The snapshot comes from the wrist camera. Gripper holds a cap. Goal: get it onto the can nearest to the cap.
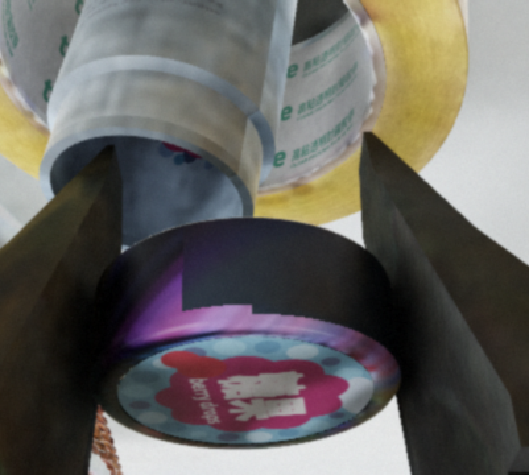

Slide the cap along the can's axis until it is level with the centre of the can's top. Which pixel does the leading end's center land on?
(257, 211)
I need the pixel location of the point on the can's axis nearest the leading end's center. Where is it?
(124, 288)
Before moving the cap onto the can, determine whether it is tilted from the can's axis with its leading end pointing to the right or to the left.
Left
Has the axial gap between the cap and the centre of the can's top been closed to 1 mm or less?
No
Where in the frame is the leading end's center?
(243, 302)
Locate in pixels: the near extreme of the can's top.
(153, 130)
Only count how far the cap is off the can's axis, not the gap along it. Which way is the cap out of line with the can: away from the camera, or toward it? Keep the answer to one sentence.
It is out of line toward the camera.
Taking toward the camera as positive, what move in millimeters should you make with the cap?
-3.5 mm
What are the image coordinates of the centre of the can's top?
(146, 199)
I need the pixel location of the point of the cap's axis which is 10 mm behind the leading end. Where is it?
(244, 355)
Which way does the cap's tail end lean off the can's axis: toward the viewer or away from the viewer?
Toward
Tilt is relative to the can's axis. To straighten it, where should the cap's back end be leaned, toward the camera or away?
It should be leaned away from the camera.
